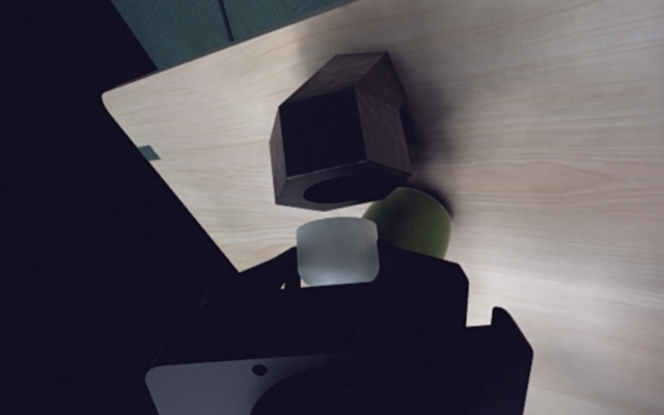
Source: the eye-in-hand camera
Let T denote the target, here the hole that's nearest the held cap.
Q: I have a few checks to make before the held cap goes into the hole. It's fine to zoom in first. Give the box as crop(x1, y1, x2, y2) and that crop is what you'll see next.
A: crop(230, 150, 410, 330)
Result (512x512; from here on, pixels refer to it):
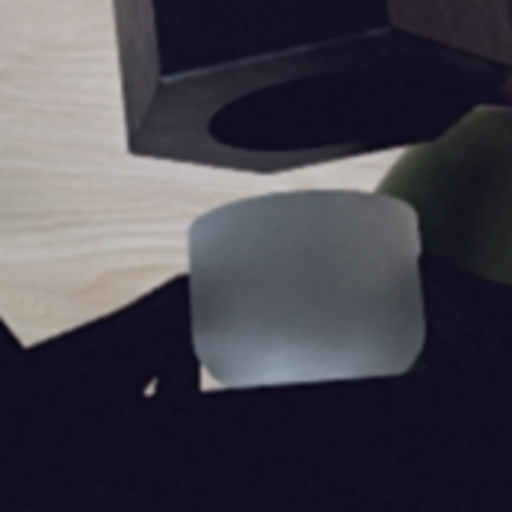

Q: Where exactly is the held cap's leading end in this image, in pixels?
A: (301, 226)

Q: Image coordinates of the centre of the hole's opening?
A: (317, 115)

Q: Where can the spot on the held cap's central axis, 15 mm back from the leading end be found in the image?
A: (306, 304)

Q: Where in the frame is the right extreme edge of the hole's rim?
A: (427, 98)

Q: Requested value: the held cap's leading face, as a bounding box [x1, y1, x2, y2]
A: [187, 187, 415, 258]

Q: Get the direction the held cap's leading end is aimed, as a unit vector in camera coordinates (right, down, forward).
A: [-0.06, -0.93, 0.36]

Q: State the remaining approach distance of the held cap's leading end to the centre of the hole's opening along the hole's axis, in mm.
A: 24.2 mm

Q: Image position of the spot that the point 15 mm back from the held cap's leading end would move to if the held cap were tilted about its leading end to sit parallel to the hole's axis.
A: (313, 304)

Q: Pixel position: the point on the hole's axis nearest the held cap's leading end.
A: (336, 230)

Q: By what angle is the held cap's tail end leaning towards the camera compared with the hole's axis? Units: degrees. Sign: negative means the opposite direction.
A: 5

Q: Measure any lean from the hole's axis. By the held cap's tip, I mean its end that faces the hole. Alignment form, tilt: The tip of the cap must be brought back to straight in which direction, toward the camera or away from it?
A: The tip must be brought back 5° toward the camera.

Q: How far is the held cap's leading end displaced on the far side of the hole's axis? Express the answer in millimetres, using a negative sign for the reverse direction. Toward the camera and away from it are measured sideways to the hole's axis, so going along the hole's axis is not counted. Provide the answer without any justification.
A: -7.8

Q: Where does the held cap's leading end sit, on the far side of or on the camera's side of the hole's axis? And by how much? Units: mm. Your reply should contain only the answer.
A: 7.8 mm to the camera's side

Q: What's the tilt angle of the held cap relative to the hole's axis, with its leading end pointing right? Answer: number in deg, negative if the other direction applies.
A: 5
